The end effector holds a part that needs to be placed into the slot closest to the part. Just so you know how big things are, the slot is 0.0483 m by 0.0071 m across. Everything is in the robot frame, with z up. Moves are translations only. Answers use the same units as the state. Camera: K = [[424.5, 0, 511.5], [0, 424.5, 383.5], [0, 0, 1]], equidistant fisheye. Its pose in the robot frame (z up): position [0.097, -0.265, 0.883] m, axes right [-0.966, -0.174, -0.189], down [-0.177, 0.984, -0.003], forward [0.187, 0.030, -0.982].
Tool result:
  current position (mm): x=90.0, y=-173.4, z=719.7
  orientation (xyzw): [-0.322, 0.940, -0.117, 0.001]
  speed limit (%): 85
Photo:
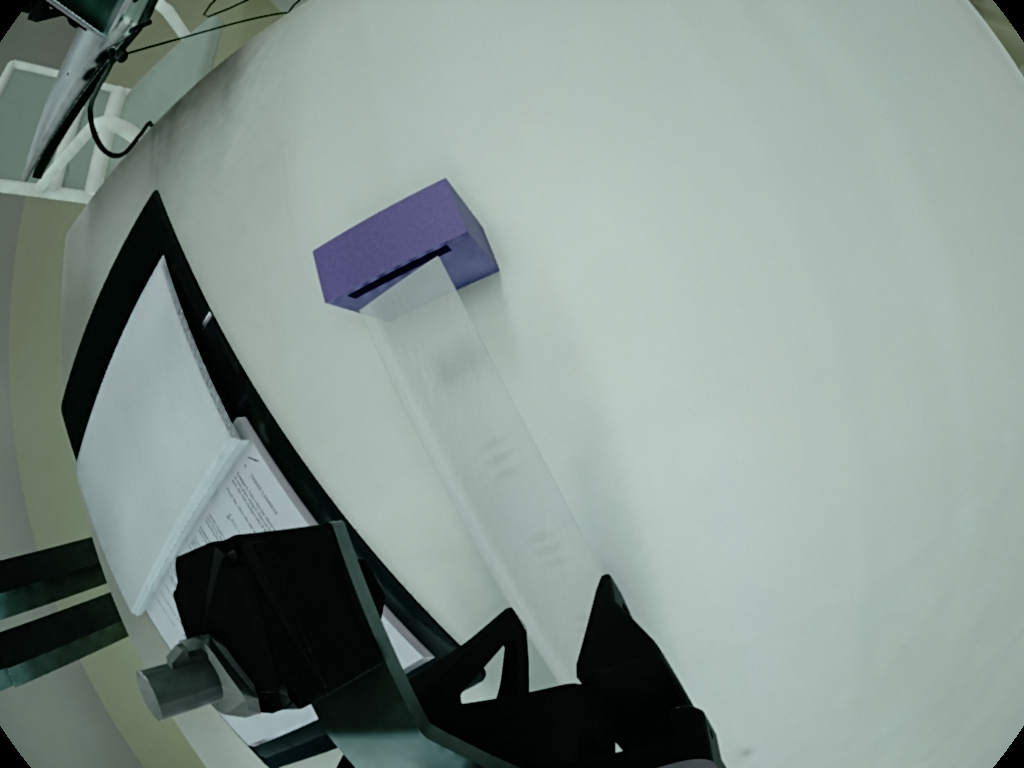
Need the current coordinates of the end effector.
x=90.0, y=-173.4, z=719.7
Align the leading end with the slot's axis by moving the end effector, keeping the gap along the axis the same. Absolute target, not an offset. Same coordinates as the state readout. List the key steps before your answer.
Now at x=90.0, y=-173.4, z=719.7
Move by x=-3.1, y=-1.9, z=5.1
x: 90.0 - 3.1 = 86.9
y: -173.4 - 1.9 = -175.3
z: 719.7 + 5.1 = 724.8
Answer: x=86.9, y=-175.3, z=724.8
